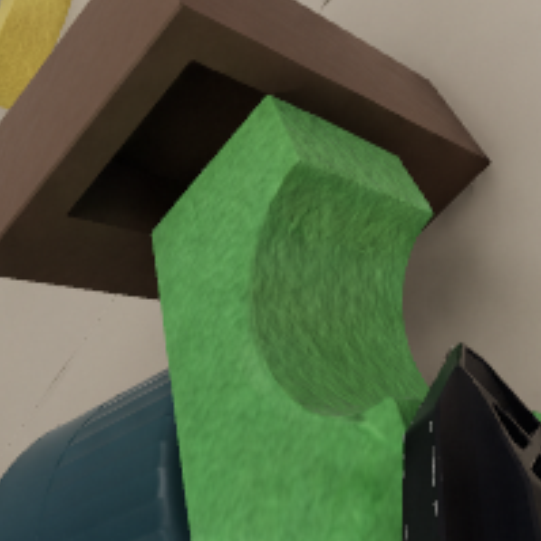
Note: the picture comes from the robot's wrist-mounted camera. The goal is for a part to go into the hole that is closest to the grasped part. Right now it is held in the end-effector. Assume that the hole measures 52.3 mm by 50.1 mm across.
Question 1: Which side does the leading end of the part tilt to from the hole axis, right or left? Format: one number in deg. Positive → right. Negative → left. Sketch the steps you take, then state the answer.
Leading end at (281,189)
50 mm back along its center line: (342,358)
If it were straight, that would be at (346,360)
The difference has a component of 3.6 px left
At about 4.8 px/mm, that's 3.6 / 4.8 = 0.8 mm
Its back end leans asin(0.8 / 50) = 1° that way, so its leading end points right
Final answer: +1

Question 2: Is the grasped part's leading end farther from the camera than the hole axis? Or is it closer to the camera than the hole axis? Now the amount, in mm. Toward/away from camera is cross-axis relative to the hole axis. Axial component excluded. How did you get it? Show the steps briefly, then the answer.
Leading end at (281,189), hole at (213,169)
Gap along the axis ≈ 3.8 mm
Pushed straight in, it lands at (277,179)
Its miss has a component of 32.1 px farther from the camera
Scale that way ≈ 2.5 px/mm
Offset = 32.1 / 2.5 = 12.8 mm
Final answer: farther, 12.8 mm

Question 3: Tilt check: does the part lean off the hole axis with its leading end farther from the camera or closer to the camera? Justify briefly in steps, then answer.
Leading end at (281,189)
50 mm back along its center line: (342,358)
If it were straight, that would be at (346,360)
The difference has a component of 3.2 px closer to the camera
At about 2.16 px/mm, that's 3.2 / 2.16 = 1.5 mm
Its back end leans asin(1.5 / 50) = 2° that way, so its leading end points farther from the camera
Final answer: farther

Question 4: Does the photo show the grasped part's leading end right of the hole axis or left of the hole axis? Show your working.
Leading end at (281,189), hole at (213,169)
Gap along the axis ≈ 3.8 mm
Pushed straight in, it lands at (277,179)
Its miss has a component of 57.4 px right
Scale that way ≈ 3.83 px/mm
Offset = 57.4 / 3.83 = 15.0 mm
Final answer: right
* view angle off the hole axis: 47 degrees
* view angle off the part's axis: 49 degrees
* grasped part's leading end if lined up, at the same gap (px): (216,179)
